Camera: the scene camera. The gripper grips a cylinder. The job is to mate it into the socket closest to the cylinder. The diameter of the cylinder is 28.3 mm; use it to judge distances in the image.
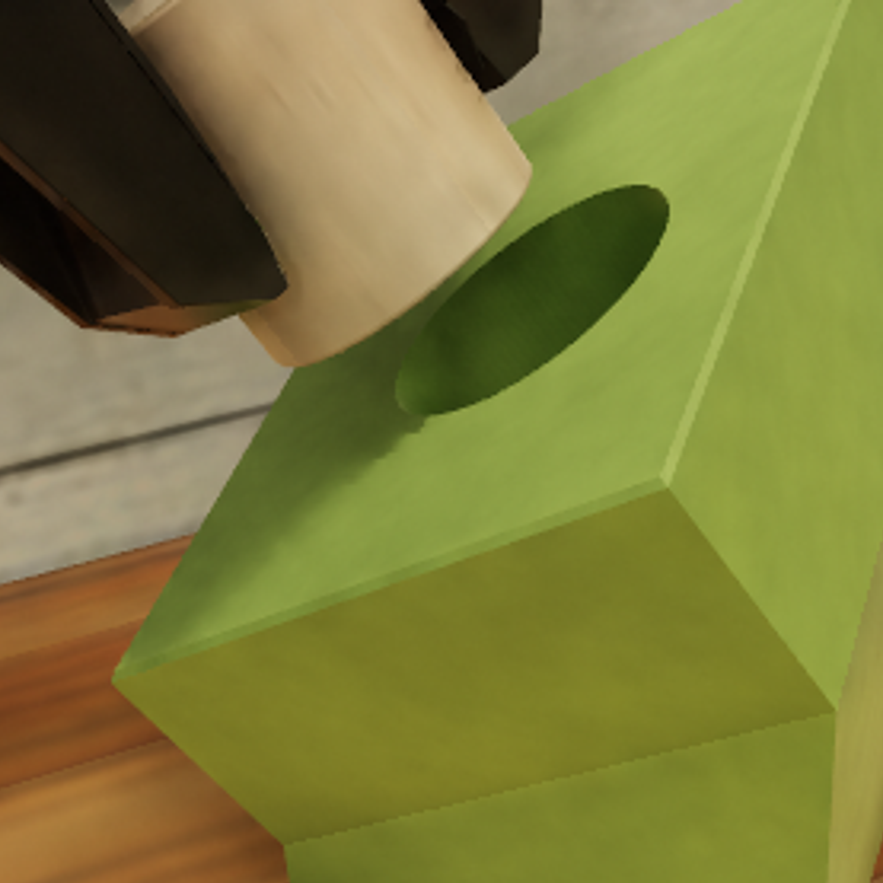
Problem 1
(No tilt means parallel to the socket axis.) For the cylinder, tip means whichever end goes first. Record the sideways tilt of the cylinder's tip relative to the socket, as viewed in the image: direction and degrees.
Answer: Left, 2°
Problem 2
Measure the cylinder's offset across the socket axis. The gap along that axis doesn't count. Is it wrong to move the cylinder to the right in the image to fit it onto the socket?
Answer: No
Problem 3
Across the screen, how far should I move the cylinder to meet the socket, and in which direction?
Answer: 6.9 mm to the right
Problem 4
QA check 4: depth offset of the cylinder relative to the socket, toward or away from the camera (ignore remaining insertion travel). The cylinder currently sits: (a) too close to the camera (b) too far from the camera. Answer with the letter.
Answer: b
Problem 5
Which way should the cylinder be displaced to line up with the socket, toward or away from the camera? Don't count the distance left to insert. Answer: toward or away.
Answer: toward
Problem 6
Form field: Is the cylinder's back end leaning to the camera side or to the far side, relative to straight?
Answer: The back end leans 4° to the far side.
